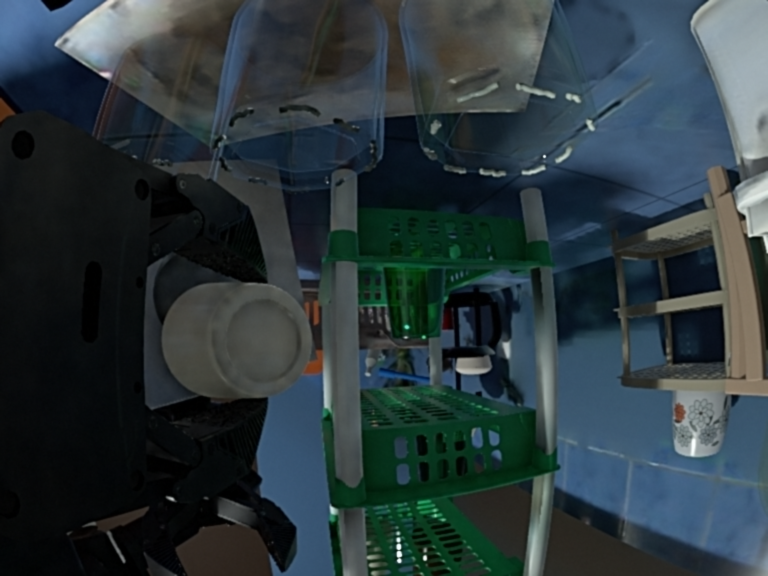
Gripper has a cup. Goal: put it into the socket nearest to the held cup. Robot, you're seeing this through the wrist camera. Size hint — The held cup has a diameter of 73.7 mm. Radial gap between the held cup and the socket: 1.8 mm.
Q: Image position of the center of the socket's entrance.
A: [208, 293]

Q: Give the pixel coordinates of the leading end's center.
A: [216, 340]

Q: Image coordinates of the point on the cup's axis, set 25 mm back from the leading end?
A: [228, 340]

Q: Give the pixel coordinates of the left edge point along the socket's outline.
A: [153, 286]

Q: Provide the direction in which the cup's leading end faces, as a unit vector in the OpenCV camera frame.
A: [-0.67, 0.13, 0.73]

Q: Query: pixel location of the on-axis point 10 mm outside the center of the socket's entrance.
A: [211, 291]

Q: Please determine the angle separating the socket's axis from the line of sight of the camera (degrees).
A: 12

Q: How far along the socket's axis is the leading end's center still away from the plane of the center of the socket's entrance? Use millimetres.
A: Can't tell exactly when looking along the axis: roughly 0 to 15 mm. A side view would settle it.

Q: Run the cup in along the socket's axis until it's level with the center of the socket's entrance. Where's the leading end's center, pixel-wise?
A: [214, 340]

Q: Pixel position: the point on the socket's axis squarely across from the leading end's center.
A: [210, 291]

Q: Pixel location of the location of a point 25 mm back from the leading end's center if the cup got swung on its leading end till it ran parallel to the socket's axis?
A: [224, 340]

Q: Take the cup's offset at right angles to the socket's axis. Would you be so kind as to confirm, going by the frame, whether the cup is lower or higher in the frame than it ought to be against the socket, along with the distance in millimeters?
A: Lower, 31.2 mm

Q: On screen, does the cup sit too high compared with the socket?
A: No

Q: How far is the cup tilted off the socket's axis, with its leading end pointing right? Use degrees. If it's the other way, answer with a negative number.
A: -4

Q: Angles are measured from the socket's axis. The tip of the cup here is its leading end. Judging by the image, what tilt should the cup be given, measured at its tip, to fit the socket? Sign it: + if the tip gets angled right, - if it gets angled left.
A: 4°
